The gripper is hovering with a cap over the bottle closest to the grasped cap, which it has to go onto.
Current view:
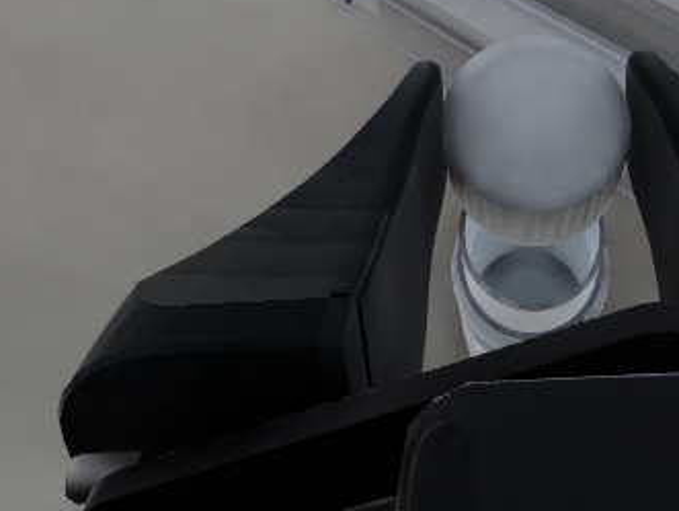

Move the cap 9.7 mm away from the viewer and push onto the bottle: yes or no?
No. That move goes the wrong way. Move the cap 9.7 mm toward the viewer. Then push it straight on.
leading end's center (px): (534, 154)
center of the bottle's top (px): (532, 227)
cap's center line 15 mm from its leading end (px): (535, 120)
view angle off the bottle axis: 20°
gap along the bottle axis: 12.6 mm
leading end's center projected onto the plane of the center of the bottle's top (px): (532, 180)
